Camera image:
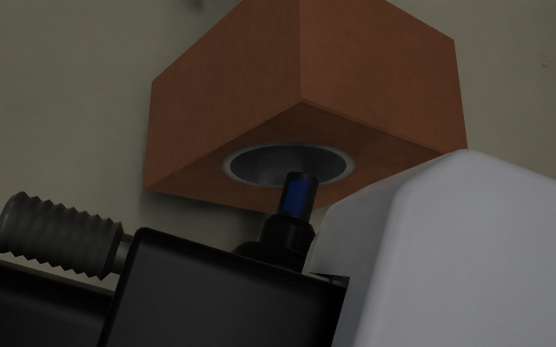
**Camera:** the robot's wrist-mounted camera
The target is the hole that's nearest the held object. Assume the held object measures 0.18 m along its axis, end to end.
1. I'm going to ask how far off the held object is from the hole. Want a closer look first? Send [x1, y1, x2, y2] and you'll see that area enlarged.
[180, 80, 420, 320]
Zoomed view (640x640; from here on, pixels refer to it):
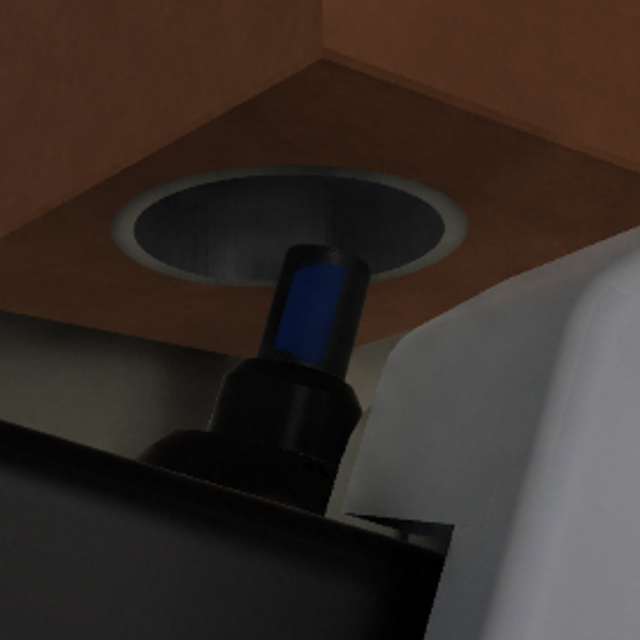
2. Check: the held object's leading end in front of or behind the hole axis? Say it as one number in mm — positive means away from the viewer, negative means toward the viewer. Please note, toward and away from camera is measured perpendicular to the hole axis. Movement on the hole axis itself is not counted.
0.4
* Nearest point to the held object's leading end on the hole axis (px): [288, 259]
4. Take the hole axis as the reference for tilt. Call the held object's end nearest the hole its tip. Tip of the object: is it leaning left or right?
Right.
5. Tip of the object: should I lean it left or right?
Left.
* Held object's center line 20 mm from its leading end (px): [285, 424]
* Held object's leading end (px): [329, 259]
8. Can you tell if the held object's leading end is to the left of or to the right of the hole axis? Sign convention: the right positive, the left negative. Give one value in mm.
4.8
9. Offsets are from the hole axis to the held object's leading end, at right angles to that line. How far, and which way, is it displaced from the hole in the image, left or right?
4.8 mm right
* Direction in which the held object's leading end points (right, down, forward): [0.26, -0.92, 0.28]
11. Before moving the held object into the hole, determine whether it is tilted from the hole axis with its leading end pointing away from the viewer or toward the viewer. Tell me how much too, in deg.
Toward, 2°
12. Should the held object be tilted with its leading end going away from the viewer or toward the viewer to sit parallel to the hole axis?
Away
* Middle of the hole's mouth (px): [288, 234]
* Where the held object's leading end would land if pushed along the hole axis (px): [329, 235]
